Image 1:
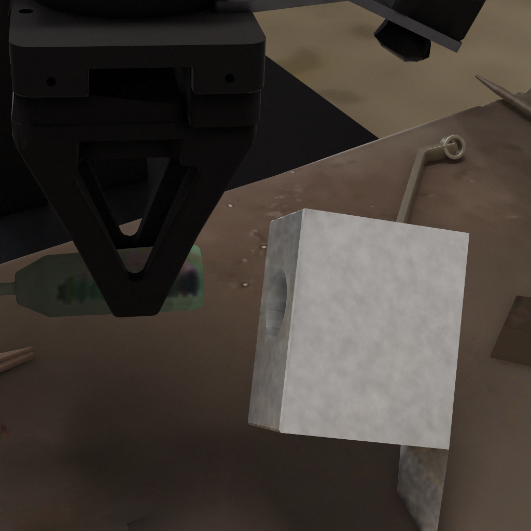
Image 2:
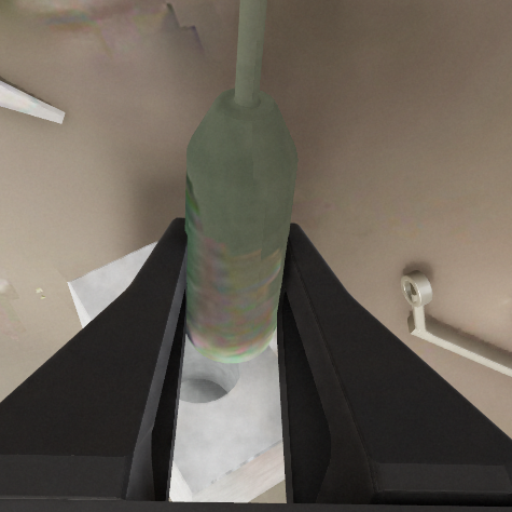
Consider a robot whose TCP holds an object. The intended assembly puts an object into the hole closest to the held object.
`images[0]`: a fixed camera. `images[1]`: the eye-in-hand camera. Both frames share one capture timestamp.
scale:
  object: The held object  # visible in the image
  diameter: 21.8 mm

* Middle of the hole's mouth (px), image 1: (275, 304)
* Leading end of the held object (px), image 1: (200, 276)
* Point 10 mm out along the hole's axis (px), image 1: (246, 300)
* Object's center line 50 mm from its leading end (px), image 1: (46, 286)
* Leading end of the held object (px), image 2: (229, 330)
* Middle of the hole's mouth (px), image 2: (199, 362)
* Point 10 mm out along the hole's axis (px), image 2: (199, 346)
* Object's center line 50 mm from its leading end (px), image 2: (242, 150)
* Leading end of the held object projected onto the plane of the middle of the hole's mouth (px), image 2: (225, 373)
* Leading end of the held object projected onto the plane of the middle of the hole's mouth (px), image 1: (274, 286)
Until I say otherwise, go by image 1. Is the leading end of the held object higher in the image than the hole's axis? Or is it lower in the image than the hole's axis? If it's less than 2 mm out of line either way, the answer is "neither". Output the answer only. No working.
Higher
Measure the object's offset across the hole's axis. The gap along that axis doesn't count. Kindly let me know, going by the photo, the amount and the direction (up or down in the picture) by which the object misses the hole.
Up, 5.9 mm
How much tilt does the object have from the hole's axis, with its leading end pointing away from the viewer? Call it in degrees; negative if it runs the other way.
-6
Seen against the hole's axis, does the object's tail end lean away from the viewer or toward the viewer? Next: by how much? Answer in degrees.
Away, 6°
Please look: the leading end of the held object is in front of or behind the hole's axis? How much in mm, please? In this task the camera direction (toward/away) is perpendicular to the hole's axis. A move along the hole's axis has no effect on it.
Behind, 4.9 mm
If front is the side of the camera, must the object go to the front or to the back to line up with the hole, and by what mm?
To the front, 4.9 mm.
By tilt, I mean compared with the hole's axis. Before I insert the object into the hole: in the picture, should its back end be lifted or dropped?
Lifted
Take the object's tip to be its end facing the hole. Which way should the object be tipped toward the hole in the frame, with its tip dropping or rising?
dropping
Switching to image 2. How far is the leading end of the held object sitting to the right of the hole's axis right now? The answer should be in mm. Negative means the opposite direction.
7.2
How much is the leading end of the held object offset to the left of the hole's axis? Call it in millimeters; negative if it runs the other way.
-7.2
